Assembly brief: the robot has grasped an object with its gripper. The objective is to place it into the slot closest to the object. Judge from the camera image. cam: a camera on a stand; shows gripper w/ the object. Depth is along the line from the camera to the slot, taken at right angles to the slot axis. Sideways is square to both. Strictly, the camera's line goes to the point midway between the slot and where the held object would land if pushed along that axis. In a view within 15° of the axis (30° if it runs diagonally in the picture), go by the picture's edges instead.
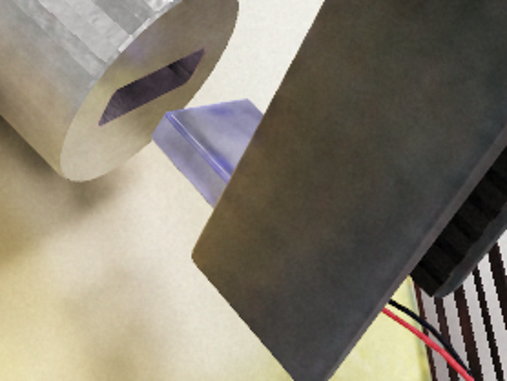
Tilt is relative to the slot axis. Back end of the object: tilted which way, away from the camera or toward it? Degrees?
Toward the camera, 6°

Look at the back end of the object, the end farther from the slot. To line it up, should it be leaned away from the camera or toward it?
Away

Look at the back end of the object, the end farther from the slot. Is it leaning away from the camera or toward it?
Toward it

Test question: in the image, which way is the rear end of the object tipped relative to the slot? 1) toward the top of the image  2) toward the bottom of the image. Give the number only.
2

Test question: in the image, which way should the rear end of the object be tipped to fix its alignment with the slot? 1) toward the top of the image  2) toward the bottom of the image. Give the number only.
1

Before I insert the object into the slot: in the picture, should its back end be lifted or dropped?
Lifted

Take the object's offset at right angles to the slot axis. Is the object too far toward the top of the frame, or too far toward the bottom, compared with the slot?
Too far toward the top

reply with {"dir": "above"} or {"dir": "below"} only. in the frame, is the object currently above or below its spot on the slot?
{"dir": "above"}

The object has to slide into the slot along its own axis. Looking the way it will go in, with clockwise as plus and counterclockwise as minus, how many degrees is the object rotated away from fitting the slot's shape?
+11°

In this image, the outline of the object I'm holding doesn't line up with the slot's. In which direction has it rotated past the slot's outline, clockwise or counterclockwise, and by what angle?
Clockwise, 11°.

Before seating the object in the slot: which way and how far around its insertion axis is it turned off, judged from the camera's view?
clockwise 11°
